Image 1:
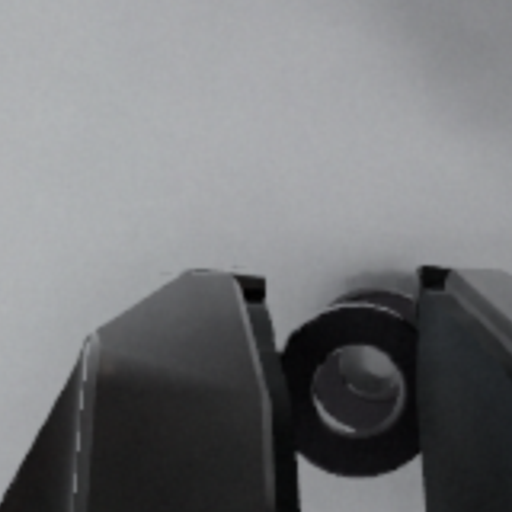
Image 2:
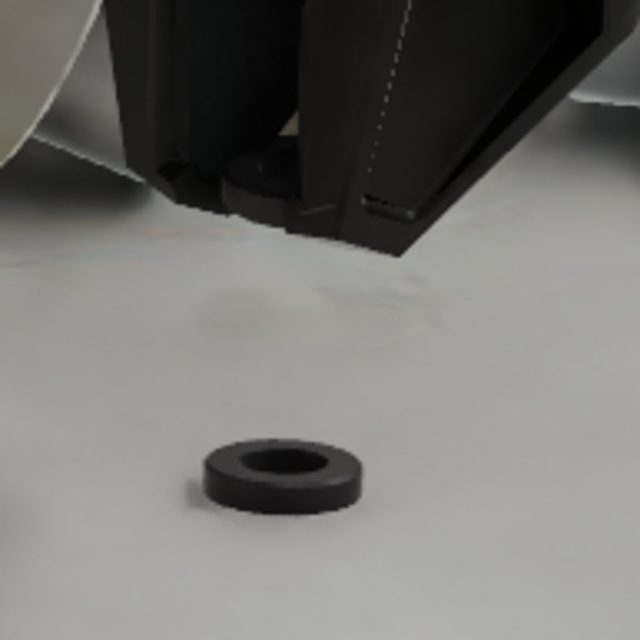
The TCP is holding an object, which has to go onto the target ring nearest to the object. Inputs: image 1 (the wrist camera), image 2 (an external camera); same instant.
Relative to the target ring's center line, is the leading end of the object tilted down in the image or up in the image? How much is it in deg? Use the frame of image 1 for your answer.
7 degrees down
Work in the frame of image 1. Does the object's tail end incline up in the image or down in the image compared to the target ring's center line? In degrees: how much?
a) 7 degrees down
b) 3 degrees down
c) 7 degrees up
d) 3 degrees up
c
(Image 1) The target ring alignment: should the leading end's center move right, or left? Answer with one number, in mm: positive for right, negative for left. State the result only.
4.7
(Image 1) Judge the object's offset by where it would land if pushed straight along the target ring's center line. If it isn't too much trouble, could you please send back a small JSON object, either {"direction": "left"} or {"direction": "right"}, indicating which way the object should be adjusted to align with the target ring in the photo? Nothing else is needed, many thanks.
{"direction": "right"}
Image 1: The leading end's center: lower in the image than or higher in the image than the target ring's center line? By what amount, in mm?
3.3 mm higher
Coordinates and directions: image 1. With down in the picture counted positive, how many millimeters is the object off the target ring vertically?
-3.3 mm
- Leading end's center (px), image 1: [355, 386]
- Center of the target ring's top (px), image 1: [379, 363]
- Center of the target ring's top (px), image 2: [283, 460]
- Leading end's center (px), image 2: [303, 198]
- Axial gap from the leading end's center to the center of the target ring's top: 17.6 mm
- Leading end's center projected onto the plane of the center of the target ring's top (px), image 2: [294, 489]
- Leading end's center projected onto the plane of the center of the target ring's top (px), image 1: [309, 315]
